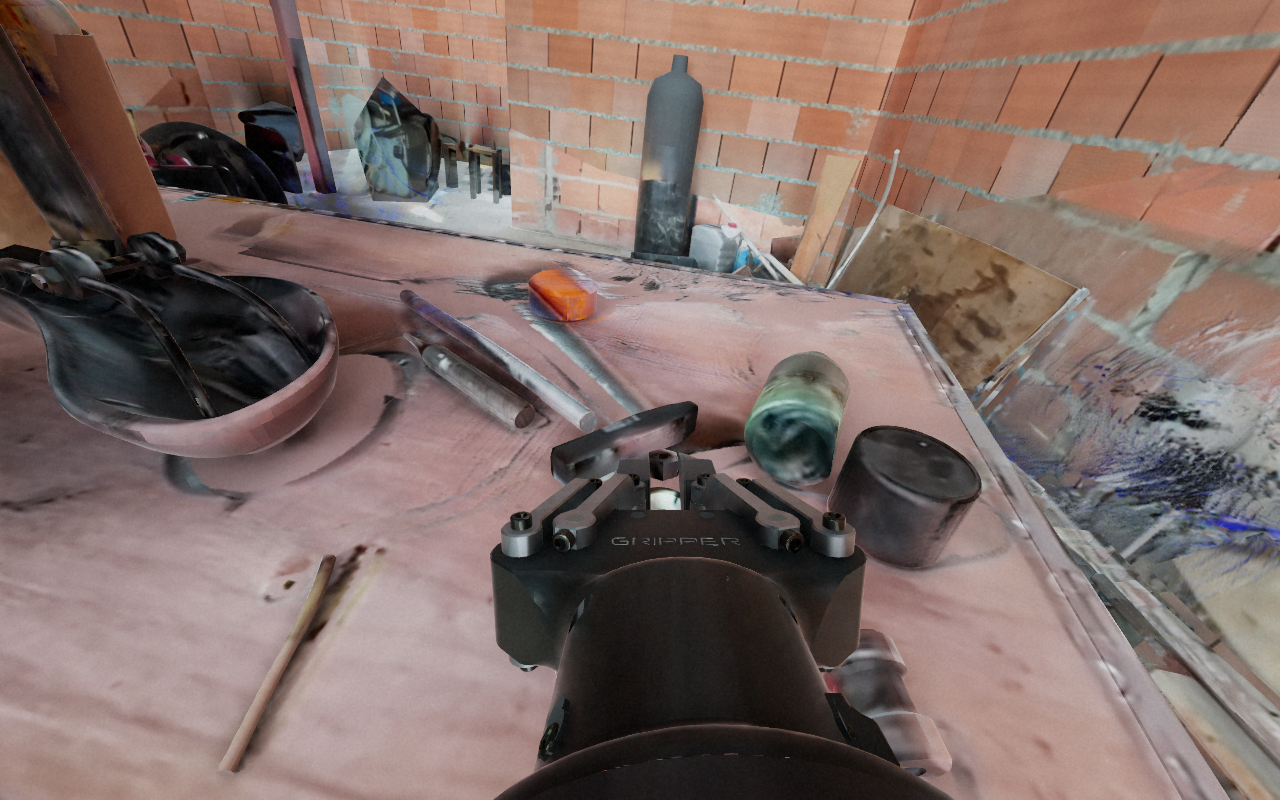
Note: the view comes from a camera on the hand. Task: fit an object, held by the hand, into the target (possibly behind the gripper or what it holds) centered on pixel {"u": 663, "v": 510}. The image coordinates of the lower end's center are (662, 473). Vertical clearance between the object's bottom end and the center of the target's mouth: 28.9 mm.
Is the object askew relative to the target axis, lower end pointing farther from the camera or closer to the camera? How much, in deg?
closer, 11°

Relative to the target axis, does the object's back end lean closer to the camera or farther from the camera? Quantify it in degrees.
farther, 11°

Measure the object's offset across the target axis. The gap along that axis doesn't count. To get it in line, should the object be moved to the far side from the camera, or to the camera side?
To the far side from the camera, 4.7 mm.

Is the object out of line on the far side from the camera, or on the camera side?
On the camera side, 4.7 mm.

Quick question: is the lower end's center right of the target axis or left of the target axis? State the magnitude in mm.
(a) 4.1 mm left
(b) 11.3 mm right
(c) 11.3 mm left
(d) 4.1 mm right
a

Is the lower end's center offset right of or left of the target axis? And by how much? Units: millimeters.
left, 4.1 mm
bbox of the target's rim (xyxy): [639, 493, 687, 529]
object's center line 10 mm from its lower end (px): (662, 455)
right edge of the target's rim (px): (687, 515)
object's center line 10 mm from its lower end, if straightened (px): (665, 457)
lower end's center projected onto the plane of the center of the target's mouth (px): (654, 515)
